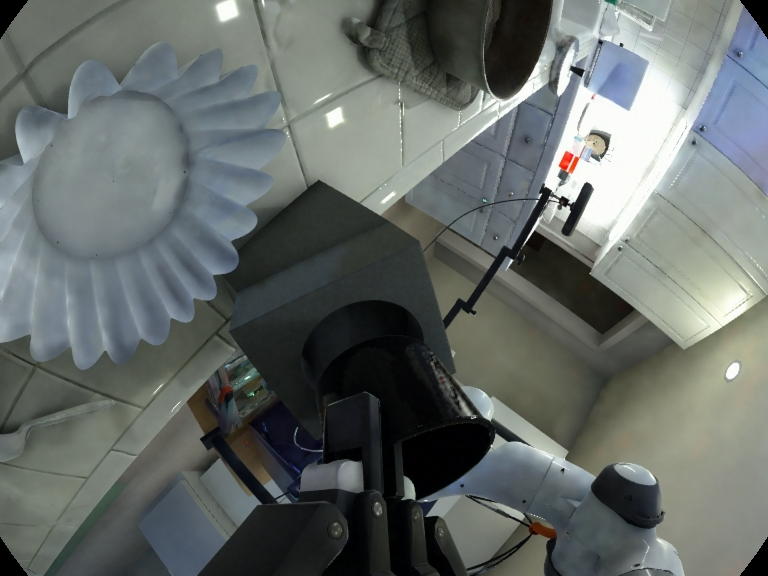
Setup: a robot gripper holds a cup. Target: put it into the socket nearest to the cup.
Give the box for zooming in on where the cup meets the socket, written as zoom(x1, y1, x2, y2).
zoom(230, 210, 510, 490)
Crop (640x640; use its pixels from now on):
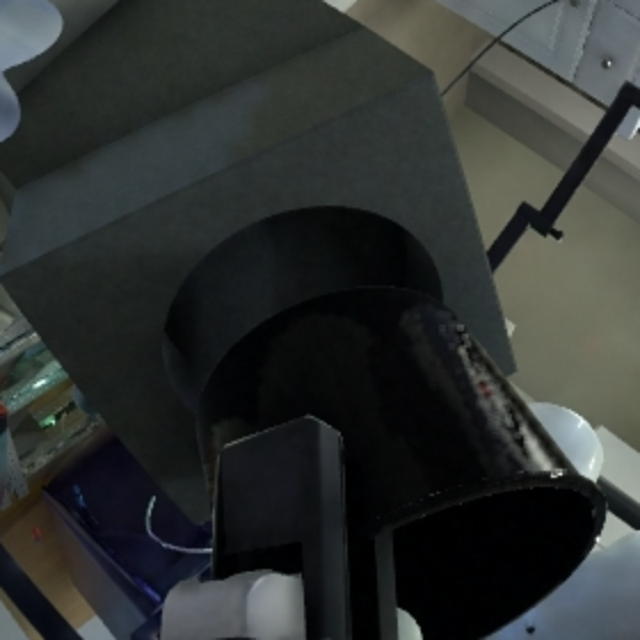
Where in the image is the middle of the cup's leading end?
(336, 393)
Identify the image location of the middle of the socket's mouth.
(308, 337)
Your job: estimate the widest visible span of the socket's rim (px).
289 px
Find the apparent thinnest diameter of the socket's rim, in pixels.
224 px
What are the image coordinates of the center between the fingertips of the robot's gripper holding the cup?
(303, 455)
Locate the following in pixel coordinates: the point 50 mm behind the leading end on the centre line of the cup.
(413, 561)
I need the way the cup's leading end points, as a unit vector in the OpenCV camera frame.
[-0.32, -0.48, 0.81]
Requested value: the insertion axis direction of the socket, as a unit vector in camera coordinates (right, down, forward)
[-0.31, -0.40, 0.86]
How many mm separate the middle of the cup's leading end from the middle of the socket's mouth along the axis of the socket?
14.6 mm
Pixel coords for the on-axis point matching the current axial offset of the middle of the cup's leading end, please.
(325, 372)
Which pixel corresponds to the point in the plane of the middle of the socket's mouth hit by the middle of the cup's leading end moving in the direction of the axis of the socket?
(319, 357)
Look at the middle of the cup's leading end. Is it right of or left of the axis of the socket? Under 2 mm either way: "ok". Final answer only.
ok
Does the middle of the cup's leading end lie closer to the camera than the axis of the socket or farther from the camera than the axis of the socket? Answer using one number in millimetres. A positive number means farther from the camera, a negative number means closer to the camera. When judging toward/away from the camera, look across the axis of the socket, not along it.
7.9
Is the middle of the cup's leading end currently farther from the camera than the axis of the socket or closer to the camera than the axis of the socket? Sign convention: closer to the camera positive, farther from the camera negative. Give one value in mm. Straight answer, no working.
-7.9
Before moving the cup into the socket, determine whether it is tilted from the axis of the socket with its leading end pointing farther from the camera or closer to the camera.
closer
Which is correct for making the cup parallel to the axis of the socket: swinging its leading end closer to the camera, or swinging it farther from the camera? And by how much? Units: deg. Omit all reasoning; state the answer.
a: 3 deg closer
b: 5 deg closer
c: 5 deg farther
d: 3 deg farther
c
